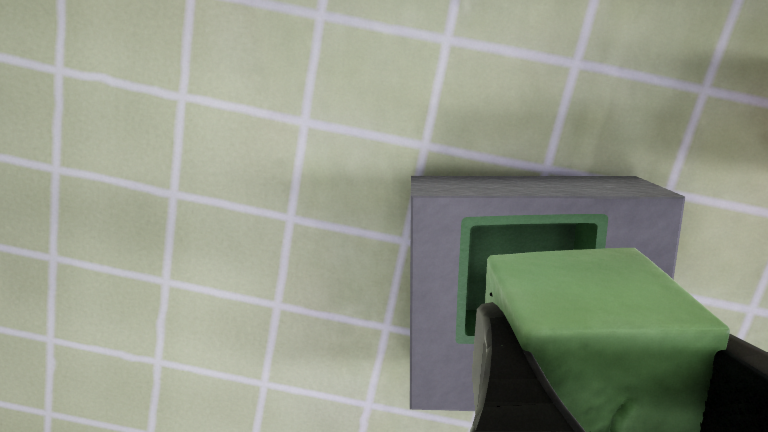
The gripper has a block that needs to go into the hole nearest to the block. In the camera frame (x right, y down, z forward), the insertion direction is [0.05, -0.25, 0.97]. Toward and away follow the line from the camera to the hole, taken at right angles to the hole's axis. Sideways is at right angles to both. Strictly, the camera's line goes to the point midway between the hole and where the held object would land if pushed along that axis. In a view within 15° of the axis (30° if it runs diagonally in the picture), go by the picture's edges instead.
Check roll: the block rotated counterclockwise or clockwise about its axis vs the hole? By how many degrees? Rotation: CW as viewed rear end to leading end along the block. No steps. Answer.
Counterclockwise, 1 degree

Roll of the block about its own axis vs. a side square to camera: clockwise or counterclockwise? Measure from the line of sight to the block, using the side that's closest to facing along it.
Clockwise

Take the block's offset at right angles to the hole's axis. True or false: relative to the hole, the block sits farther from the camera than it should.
False

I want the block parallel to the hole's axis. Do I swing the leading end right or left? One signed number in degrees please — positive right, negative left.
2

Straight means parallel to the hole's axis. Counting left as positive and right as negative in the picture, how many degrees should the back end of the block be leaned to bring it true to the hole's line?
2°

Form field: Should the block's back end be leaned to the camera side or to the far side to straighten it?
The back end should be leaned 4° to the camera side.

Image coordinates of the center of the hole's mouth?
(528, 281)

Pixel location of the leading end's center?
(556, 316)

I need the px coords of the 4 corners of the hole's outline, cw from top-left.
(468, 222), (598, 223), (586, 338), (464, 335)

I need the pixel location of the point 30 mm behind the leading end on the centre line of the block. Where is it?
(609, 393)

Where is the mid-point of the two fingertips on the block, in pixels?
(565, 331)

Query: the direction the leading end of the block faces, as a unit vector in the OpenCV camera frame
[0.00, -0.29, 0.96]

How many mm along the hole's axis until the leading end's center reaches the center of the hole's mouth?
43 mm

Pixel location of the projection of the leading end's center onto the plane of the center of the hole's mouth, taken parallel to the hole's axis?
(520, 257)
